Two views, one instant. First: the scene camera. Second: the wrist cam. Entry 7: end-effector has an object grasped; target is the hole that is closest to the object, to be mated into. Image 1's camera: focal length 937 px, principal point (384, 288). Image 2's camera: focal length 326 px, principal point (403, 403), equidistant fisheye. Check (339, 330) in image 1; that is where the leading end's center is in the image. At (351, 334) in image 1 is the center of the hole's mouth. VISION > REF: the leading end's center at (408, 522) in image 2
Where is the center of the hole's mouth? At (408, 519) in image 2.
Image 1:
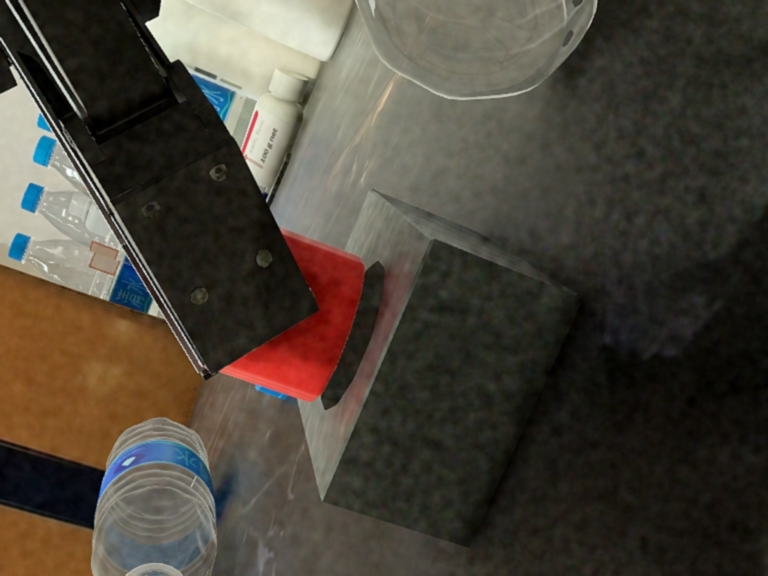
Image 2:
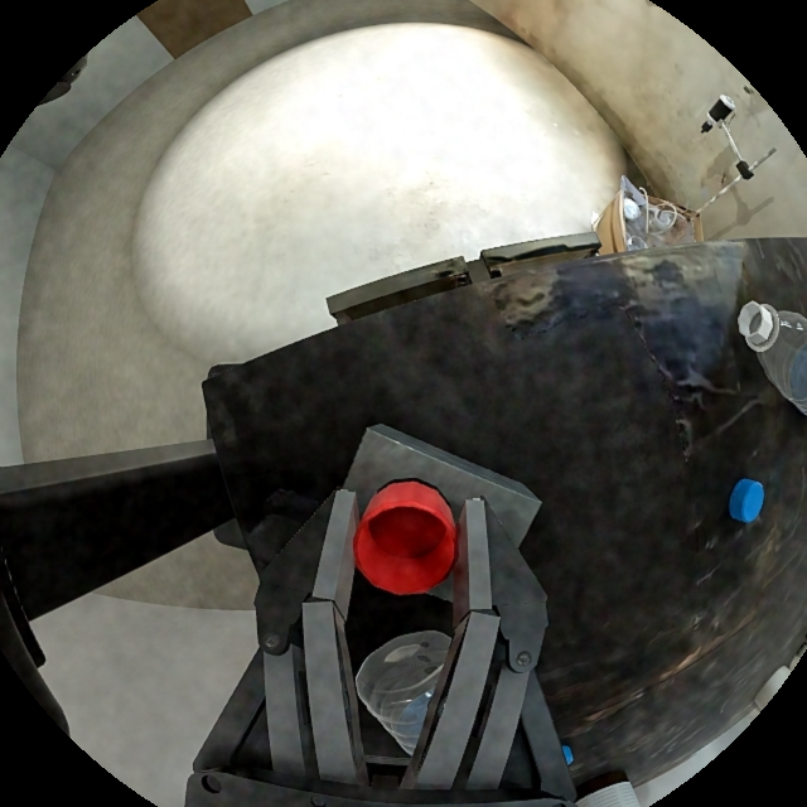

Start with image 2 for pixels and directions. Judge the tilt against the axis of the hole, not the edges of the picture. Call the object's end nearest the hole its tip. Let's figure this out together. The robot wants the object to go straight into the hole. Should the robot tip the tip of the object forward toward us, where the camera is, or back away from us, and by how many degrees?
Forward toward us, 1.7 degrees.
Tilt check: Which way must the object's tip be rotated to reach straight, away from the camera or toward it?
The tip must be rotated 1.7° toward the camera.
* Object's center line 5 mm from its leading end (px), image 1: (319, 323)
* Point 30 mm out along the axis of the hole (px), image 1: (230, 290)
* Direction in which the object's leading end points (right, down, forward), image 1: [0.93, 0.32, 0.17]
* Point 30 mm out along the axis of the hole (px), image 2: (400, 549)
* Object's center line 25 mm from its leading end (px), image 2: (406, 546)
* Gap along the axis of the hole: 3.1 mm
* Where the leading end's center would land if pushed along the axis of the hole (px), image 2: (408, 519)
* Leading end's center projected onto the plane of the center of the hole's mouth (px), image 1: (351, 334)
